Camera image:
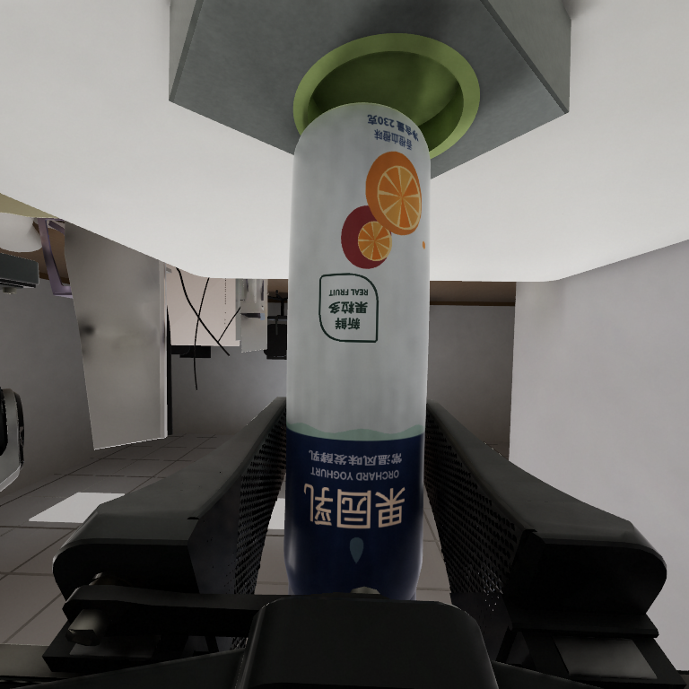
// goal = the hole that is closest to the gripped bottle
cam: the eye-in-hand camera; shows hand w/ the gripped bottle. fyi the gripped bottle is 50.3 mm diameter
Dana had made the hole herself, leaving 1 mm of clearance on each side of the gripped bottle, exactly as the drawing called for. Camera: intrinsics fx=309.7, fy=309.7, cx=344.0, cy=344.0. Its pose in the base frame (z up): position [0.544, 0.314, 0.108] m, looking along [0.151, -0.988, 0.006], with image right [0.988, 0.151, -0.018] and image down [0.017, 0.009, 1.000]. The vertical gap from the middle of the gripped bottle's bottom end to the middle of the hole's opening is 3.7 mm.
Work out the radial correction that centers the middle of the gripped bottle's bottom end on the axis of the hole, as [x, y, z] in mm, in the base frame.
[5.7, 9.5, 0.0]

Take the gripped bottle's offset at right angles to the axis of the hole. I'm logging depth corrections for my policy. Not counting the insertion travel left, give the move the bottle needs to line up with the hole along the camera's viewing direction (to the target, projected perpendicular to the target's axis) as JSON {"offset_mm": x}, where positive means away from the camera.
{"offset_mm": -8.0}

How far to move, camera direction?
8.0 mm toward the camera.

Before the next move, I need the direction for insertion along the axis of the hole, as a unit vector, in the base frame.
[0.00, 0.00, -1.00]

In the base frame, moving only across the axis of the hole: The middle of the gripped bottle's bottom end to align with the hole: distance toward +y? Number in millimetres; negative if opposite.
9.5

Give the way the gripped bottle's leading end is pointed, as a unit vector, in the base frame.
[0.02, -0.08, -1.00]

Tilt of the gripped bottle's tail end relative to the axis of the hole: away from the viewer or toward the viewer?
Toward

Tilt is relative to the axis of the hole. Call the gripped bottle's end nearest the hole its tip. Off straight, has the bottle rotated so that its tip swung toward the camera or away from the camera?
Away from the camera

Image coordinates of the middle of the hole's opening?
[383, 121]

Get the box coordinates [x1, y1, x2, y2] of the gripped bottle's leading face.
[303, 98, 419, 181]

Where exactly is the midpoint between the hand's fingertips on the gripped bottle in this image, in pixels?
[354, 417]

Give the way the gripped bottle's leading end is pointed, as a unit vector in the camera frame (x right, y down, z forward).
[0.02, -1.00, 0.07]

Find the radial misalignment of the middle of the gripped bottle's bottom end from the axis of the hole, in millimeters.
11.1 mm
